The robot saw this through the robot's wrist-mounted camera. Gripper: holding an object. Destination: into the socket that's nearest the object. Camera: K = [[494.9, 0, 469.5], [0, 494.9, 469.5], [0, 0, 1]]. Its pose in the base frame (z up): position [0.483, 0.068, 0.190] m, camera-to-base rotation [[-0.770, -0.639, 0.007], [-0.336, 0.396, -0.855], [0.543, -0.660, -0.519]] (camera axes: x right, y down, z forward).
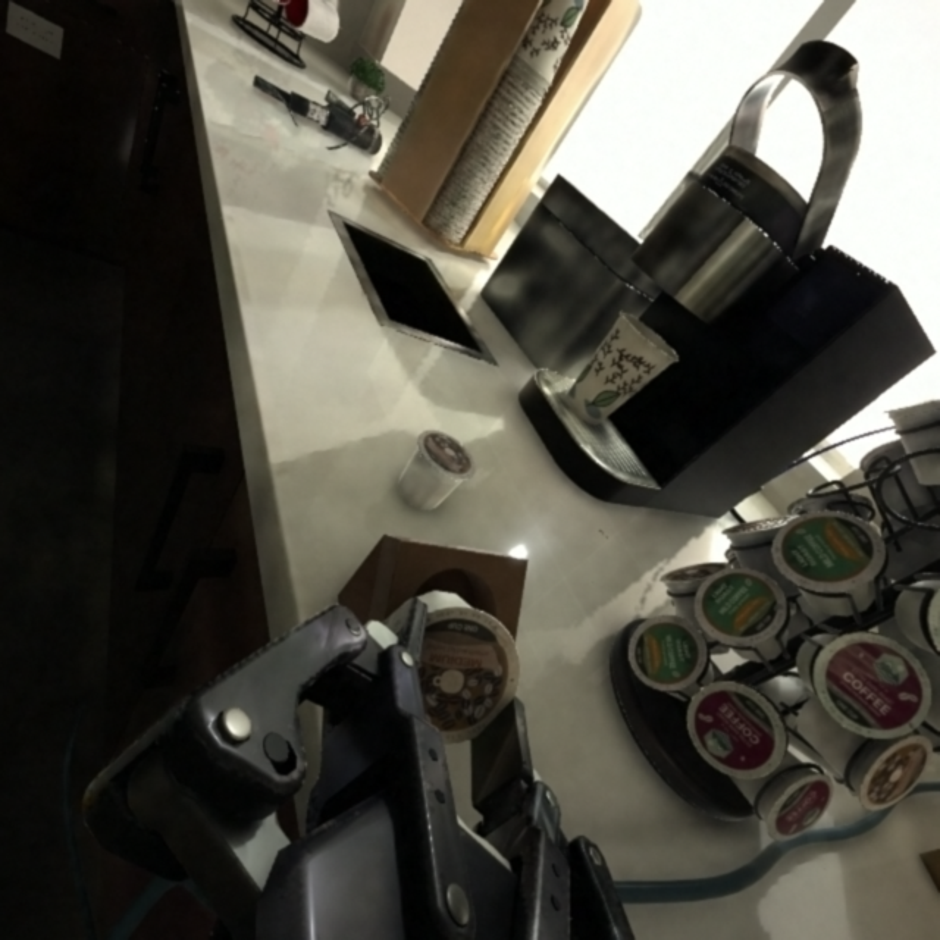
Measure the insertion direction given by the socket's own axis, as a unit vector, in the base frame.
[0.26, -0.65, -0.71]
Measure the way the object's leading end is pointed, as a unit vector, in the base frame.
[0.19, -0.79, -0.58]
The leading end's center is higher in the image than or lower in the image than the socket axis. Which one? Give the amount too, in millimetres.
lower, 5 mm
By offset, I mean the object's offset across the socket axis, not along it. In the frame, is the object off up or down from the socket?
down
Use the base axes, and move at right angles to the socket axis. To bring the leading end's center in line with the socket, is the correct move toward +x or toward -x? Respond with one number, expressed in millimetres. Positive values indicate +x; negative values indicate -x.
-4
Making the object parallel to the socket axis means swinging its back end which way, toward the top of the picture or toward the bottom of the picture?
up
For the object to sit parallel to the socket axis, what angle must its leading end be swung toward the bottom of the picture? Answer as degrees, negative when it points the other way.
6
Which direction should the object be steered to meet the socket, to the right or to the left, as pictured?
It should be steered to the right.
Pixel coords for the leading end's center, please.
(436, 630)
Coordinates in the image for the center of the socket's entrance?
(453, 615)
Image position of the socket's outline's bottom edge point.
(453, 663)
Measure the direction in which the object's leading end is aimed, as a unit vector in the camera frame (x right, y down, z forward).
[-0.20, -0.05, 0.98]
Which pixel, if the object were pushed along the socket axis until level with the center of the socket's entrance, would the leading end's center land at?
(433, 628)
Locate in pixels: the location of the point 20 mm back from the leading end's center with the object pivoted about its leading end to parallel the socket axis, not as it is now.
(451, 643)
